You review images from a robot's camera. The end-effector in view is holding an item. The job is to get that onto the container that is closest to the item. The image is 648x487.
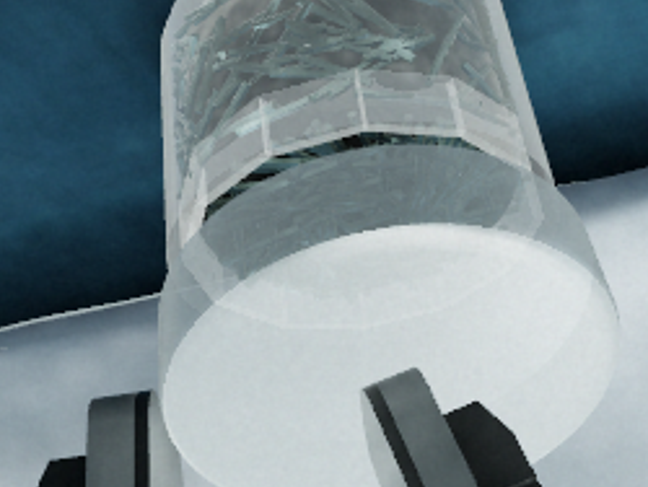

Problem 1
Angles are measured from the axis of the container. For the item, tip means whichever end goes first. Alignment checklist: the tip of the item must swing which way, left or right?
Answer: right
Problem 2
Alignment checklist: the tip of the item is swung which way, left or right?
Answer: left
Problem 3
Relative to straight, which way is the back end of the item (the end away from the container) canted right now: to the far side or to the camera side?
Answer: Camera side
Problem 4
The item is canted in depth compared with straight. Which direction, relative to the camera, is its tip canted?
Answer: Away from the camera
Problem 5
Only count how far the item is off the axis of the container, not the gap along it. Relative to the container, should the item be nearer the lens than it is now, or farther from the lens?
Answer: Farther
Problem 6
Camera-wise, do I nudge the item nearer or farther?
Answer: farther
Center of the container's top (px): [365, 238]
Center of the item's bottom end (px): [380, 309]
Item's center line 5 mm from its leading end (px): [387, 340]
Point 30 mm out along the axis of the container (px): [400, 455]
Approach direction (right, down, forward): [-0.15, -0.77, 0.62]
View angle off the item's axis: 50°
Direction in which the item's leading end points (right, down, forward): [-0.16, -0.64, 0.75]
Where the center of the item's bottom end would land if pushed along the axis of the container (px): [368, 230]
